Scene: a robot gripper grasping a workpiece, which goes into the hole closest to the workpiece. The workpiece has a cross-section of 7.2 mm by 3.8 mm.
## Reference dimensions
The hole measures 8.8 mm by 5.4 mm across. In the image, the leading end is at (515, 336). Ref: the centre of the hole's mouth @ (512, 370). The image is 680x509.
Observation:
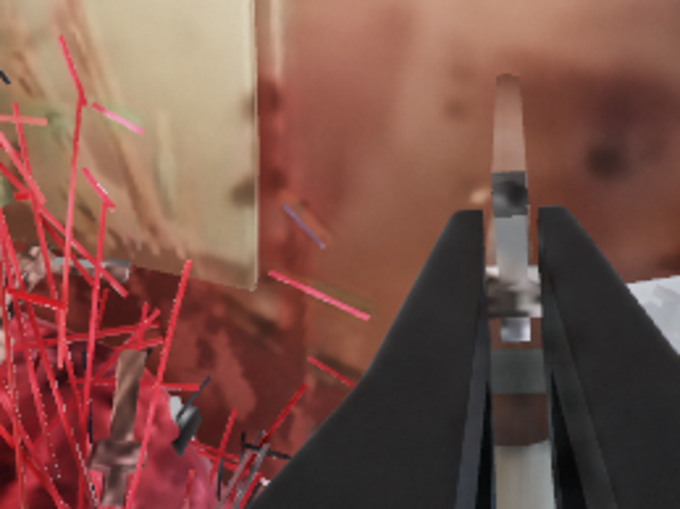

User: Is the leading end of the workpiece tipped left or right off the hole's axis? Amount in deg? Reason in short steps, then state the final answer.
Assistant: Leading end at (515, 336)
10 mm back along its center line: (512, 260)
If it were straight, that would be at (513, 261)
The difference has a component of 0.6 px left
At about 9.82 px/mm, that's 0.6 / 9.82 = 0.1 mm
Its rear end leans asin(0.1 / 10) = 1° that way, so its leading end points right
So: 1° right

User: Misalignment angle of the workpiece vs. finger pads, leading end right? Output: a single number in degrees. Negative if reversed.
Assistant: 0

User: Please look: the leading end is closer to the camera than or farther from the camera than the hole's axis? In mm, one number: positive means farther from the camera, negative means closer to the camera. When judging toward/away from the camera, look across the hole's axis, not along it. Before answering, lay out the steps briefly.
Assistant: Leading end at (515, 336), hole at (512, 370)
Gap along the axis ≈ 2.2 mm
Pushed straight in, it lands at (516, 352)
Its miss has a component of 18.3 px farther from the camera
Scale that way ≈ 7.93 px/mm
Offset = 18.3 / 7.93 = 2.3 mm
So: +2.3

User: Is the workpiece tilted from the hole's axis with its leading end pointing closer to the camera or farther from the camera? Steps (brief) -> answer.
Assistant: If it were straight, the workpiece would be seen about 43° from end-on
It's seen about 45° from end-on
Its rear end leans 45 - 43 = 2° farther from the camera, so its leading end points closer to the camera
So: Closer
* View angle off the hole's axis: 42°
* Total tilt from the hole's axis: 2°
